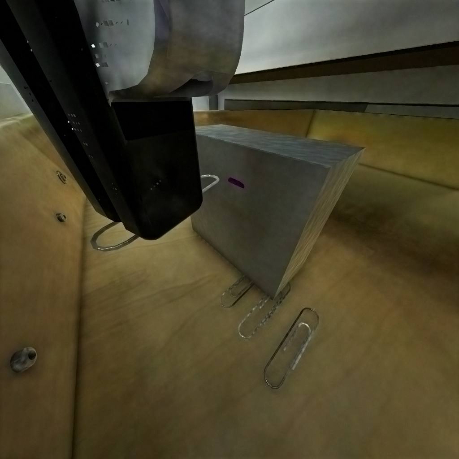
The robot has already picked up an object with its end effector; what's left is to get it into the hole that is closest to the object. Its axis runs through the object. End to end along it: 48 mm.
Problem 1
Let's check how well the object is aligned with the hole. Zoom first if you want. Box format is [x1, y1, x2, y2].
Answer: [180, 110, 280, 210]
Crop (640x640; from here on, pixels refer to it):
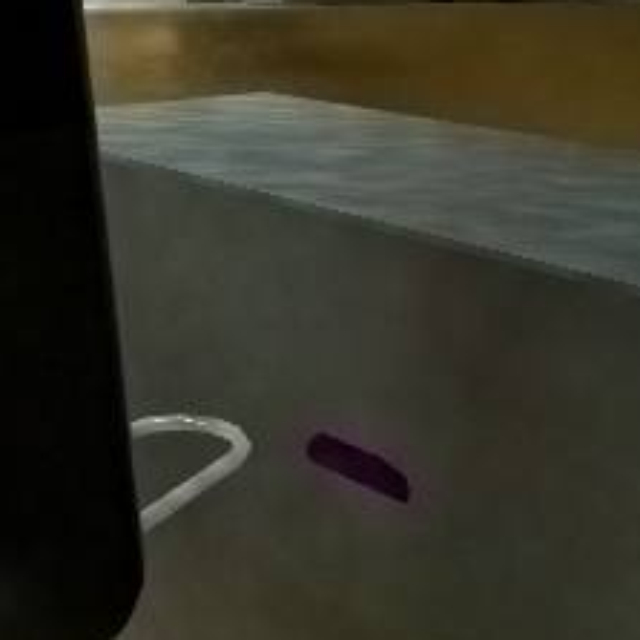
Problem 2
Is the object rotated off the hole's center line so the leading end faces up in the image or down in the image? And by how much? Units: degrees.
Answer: 9° up
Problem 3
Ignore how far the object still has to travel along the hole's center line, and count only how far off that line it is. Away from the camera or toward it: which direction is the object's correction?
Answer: Away from the camera.
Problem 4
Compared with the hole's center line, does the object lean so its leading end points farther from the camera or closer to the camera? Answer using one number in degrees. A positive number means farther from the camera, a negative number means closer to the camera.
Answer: 15
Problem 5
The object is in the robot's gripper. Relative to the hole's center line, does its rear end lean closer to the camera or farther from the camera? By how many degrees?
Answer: 15° closer
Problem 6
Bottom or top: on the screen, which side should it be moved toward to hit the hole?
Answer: bottom
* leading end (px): (217, 422)
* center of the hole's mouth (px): (356, 464)
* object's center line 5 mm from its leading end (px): (172, 448)
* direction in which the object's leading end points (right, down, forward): [0.50, -0.57, 0.66]
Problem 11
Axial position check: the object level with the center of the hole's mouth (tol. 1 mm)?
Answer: no
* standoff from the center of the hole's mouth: 14 mm
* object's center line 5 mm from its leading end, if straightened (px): (155, 441)
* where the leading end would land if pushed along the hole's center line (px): (368, 375)
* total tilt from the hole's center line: 17°
